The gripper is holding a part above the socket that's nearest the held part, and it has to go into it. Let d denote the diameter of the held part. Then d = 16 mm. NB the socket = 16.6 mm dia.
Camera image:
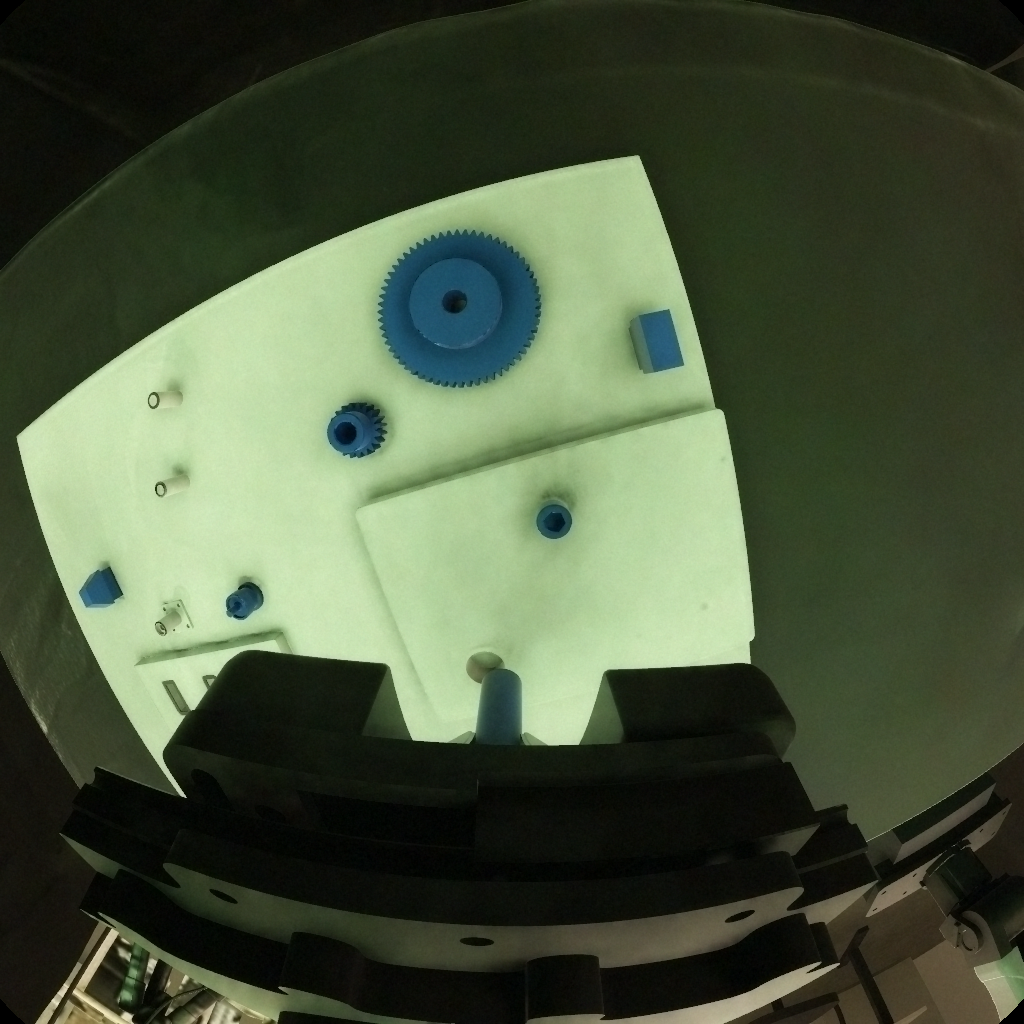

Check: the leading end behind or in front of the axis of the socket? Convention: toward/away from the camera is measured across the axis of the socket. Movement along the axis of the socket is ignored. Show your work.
Leading end at (501, 684), socket at (485, 668)
Gap along the axis ≈ 17.2 mm
Pushed straight in, it lands at (503, 662)
Its miss has a component of 7.6 px toward the viewer
Scale that way ≈ 1.95 px/mm
Offset = 7.6 / 1.95 = 3.9 mm
Answer: In front
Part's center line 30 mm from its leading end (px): (498, 731)
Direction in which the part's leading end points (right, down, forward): [0.02, -0.22, 0.97]
